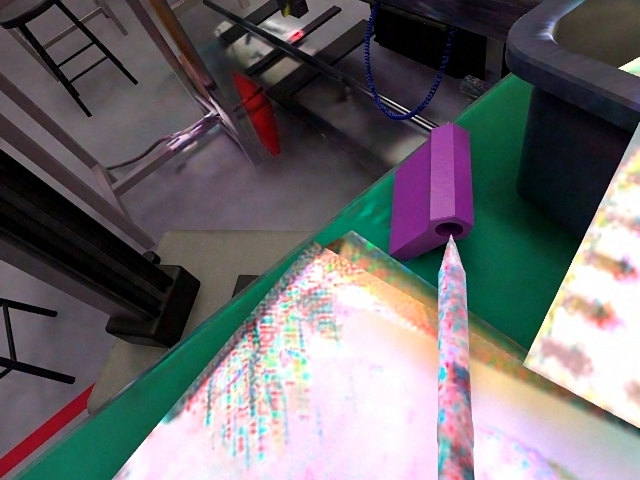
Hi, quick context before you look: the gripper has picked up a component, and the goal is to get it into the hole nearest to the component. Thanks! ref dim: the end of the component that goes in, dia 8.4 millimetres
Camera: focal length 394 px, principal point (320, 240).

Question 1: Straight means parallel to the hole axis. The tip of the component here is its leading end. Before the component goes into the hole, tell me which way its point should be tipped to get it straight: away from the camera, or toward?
Toward
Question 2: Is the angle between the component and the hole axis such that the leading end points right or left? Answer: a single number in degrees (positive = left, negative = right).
0
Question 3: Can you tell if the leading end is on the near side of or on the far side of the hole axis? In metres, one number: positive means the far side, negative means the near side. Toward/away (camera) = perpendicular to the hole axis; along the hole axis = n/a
0.000
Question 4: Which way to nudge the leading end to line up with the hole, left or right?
left
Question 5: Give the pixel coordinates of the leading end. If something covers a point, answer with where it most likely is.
(451, 235)
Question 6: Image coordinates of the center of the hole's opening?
(448, 229)
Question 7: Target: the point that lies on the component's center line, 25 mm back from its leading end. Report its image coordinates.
(452, 298)
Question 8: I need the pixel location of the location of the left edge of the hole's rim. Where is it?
(434, 230)
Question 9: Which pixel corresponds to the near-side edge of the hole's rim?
(448, 222)
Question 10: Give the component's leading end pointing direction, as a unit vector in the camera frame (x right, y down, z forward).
[0.17, -0.79, 0.58]
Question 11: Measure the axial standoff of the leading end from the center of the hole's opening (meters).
0.003
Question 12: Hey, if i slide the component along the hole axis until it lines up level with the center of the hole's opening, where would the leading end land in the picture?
(451, 229)
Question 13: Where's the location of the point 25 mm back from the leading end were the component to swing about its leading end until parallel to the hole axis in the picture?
(452, 302)
